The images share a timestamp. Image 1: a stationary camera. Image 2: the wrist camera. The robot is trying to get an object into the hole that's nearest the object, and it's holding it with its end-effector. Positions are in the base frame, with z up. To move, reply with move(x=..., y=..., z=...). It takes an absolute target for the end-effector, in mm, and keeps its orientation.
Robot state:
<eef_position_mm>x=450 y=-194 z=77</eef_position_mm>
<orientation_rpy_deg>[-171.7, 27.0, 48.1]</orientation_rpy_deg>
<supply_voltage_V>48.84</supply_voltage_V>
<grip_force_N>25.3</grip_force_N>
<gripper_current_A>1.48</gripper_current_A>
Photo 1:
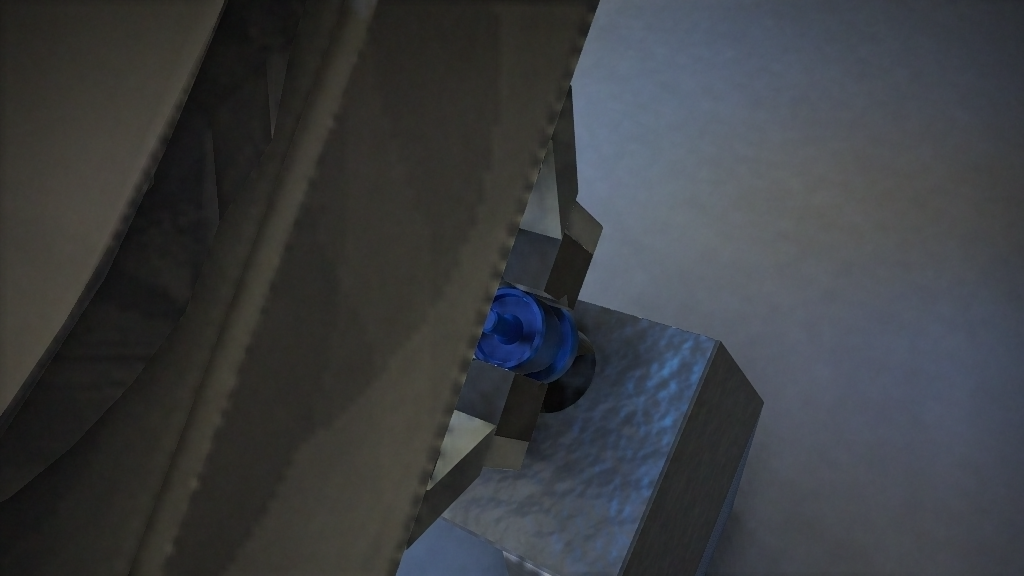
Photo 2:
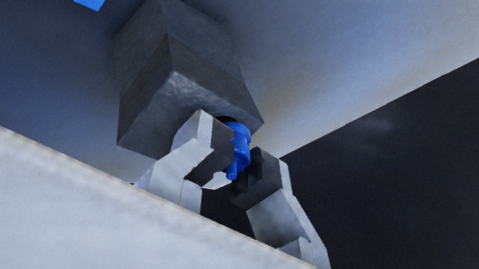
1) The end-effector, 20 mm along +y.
move(x=450, y=-174, z=77)
